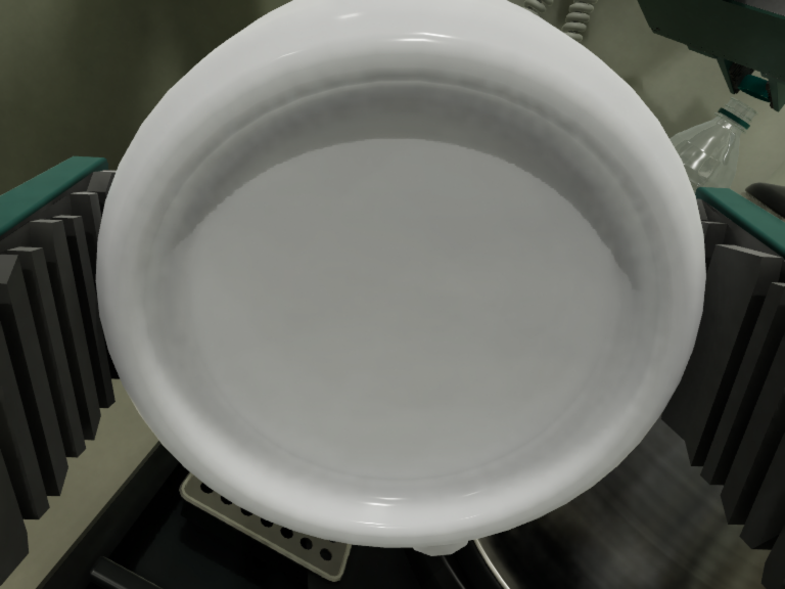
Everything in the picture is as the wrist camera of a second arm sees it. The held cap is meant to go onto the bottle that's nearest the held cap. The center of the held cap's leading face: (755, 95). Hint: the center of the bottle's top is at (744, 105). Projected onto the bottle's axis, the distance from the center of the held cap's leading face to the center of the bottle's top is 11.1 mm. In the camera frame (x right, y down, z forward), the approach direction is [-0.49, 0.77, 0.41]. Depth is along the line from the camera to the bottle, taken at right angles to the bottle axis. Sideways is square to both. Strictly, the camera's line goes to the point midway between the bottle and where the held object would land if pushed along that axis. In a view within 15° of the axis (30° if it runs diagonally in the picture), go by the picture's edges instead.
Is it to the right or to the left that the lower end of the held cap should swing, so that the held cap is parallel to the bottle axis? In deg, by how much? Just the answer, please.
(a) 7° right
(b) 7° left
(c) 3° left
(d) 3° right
b
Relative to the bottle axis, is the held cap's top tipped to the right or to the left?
left
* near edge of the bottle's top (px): (745, 104)
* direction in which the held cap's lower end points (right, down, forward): [-0.41, 0.84, 0.35]
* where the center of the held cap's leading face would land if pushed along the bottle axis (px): (746, 106)
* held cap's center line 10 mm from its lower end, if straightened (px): (763, 84)
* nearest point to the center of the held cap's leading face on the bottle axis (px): (753, 93)
